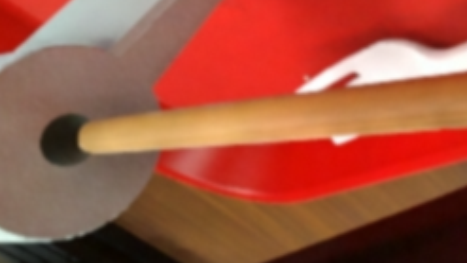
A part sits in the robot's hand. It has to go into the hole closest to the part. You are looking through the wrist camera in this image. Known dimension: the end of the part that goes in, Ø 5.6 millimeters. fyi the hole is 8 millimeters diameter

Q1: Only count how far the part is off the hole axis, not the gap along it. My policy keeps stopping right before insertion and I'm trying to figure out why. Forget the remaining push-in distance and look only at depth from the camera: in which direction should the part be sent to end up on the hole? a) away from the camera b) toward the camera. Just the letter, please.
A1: b
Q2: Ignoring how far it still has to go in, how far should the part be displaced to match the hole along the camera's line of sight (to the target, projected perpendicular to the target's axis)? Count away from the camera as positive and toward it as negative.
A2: -2.0 mm
